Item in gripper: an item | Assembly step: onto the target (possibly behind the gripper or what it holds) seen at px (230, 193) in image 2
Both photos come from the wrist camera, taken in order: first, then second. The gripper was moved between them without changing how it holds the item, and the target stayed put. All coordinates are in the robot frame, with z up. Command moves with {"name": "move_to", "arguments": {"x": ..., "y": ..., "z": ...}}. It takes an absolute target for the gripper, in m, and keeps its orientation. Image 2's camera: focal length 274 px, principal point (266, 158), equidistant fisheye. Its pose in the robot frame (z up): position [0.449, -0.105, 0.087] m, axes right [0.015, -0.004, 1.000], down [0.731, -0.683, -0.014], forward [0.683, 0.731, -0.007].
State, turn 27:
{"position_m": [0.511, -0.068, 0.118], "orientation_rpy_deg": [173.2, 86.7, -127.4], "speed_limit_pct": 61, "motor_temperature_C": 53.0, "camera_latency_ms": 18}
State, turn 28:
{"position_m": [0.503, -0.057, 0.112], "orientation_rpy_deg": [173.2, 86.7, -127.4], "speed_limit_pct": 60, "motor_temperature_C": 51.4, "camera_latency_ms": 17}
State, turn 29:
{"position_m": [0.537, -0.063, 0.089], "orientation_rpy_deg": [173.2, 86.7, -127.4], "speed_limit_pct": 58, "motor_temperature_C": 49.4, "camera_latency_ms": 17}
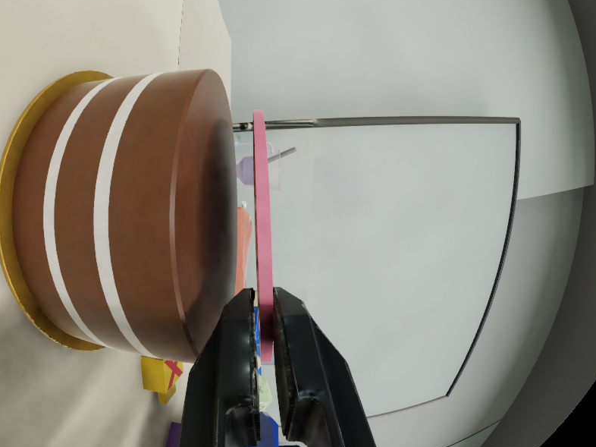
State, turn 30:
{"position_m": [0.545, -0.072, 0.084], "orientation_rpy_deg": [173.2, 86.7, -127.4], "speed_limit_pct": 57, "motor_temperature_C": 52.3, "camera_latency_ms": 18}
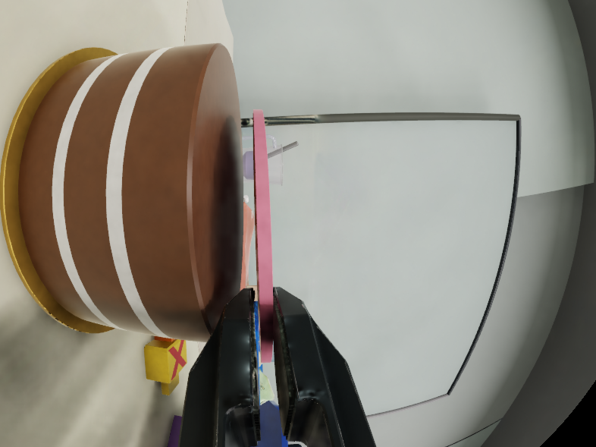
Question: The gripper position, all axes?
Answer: [0.545, -0.072, 0.084]
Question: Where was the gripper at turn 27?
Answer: [0.511, -0.068, 0.118]
